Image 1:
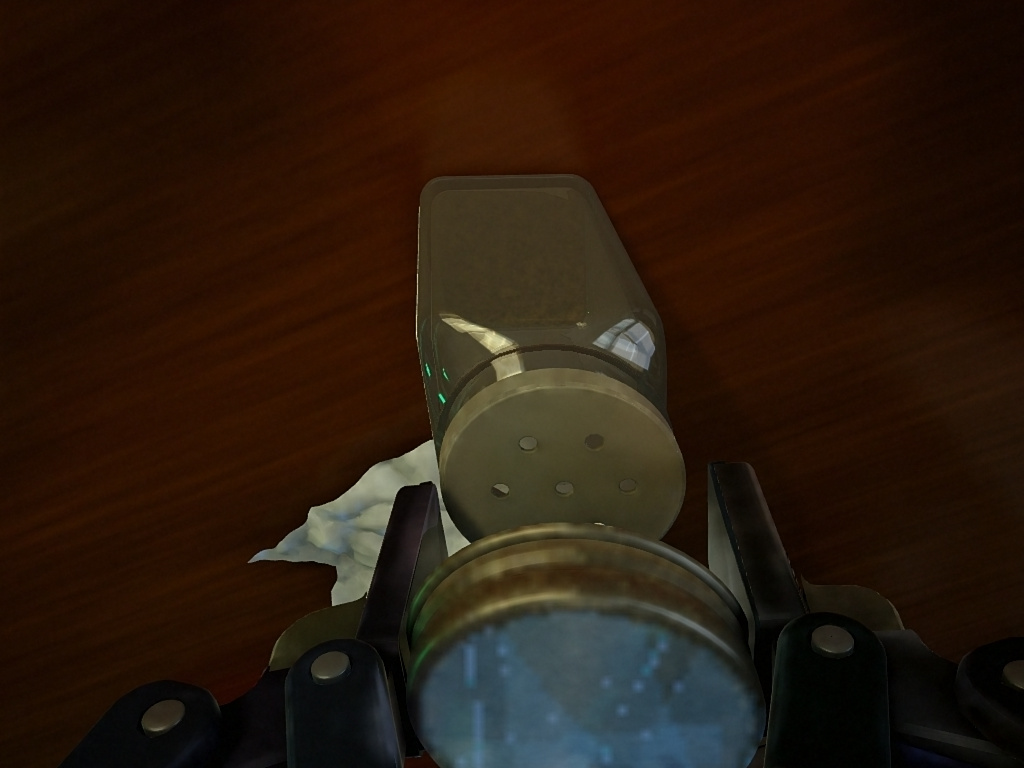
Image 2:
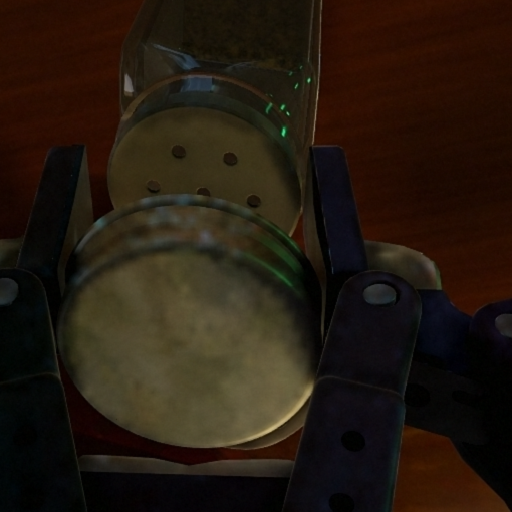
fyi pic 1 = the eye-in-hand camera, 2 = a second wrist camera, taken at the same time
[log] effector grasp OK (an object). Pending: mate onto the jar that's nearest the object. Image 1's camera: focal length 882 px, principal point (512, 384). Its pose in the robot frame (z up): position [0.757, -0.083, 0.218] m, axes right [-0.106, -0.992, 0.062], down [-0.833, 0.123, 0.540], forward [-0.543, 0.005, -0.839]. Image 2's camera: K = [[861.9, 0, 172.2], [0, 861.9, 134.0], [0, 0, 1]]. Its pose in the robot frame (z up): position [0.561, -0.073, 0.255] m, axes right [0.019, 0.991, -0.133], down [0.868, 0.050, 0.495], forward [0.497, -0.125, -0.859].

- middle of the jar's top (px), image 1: (565, 488)
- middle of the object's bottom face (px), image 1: (579, 649)
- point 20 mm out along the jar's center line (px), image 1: (581, 575)
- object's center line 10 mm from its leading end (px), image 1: (582, 714)
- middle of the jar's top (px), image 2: (202, 194)
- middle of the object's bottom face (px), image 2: (193, 304)
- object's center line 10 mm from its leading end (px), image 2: (192, 344)
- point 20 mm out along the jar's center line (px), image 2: (191, 253)
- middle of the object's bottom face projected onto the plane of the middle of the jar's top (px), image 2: (211, 197)
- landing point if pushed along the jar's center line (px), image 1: (553, 487)

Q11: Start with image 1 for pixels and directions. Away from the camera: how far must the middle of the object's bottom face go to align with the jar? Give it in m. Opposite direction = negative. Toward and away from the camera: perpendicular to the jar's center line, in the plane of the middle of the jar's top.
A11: 0.0006

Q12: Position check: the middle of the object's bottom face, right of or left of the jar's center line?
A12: left

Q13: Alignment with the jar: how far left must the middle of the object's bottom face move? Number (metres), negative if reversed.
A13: -0.0020
